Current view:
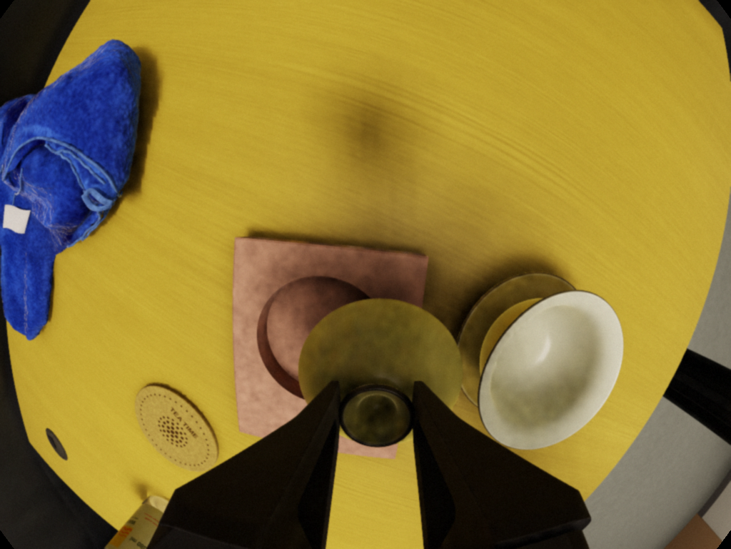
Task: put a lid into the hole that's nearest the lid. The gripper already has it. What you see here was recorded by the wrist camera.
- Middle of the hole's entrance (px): (320, 344)
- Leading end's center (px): (379, 379)
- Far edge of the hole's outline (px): (305, 400)
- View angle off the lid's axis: 27°
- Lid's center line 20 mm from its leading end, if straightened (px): (378, 401)
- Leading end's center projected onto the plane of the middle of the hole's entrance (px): (381, 350)
